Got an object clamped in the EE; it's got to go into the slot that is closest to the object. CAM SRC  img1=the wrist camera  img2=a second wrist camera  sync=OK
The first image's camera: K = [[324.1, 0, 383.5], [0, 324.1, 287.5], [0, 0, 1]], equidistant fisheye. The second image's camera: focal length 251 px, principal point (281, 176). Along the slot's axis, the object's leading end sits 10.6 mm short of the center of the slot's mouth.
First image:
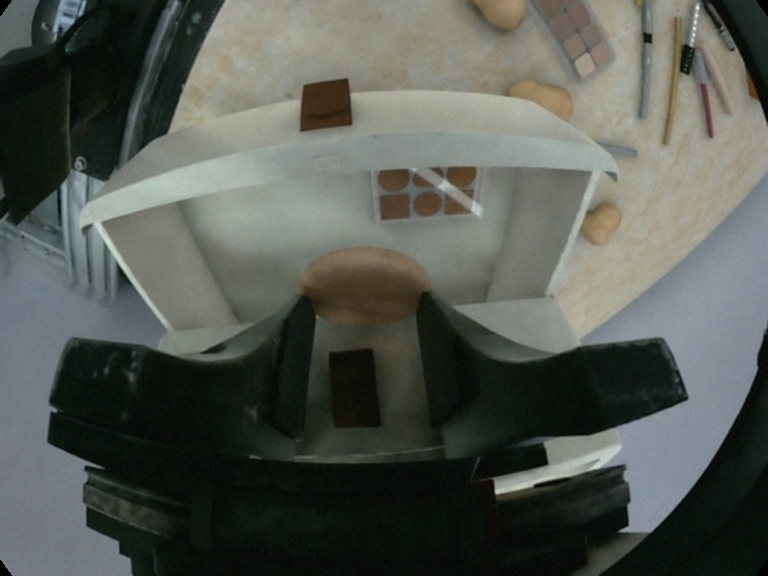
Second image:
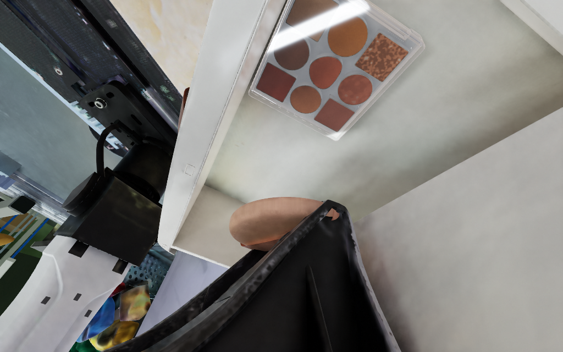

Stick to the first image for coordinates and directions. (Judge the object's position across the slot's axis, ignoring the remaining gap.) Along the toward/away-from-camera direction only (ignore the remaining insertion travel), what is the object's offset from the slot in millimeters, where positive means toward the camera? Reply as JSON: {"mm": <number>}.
{"mm": -6.5}

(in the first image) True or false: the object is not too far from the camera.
False

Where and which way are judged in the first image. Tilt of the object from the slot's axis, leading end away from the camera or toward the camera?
Toward

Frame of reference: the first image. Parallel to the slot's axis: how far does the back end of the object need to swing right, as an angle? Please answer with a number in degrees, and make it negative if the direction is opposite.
2
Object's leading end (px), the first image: (365, 283)
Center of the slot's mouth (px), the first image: (342, 258)
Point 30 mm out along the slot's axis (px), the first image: (342, 309)
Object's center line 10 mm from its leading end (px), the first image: (365, 303)
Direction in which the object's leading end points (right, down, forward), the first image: [-0.04, -0.86, 0.51]
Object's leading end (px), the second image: (288, 220)
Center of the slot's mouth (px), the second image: (272, 206)
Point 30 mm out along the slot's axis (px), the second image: (259, 257)
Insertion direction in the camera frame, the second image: [0.19, -0.74, 0.65]
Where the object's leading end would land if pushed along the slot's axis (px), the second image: (292, 204)
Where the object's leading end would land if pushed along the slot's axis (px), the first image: (364, 267)
